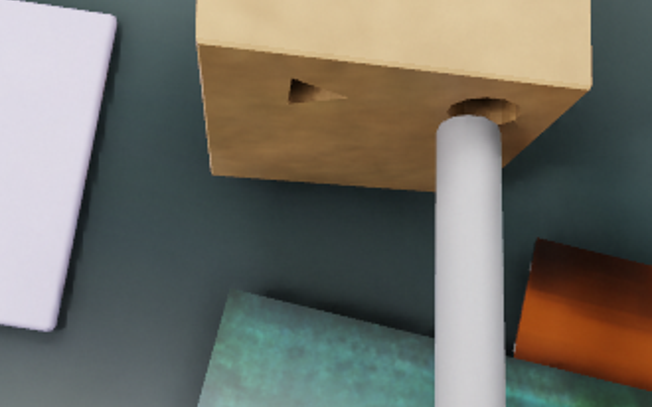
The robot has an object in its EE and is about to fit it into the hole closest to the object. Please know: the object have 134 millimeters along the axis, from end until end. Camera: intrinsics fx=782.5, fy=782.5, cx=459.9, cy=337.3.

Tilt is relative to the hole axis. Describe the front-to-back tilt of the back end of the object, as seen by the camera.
Leaning toward the camera
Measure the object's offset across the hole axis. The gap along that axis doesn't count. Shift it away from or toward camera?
Toward
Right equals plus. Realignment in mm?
2.5 mm
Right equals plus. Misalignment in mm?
-2.5 mm
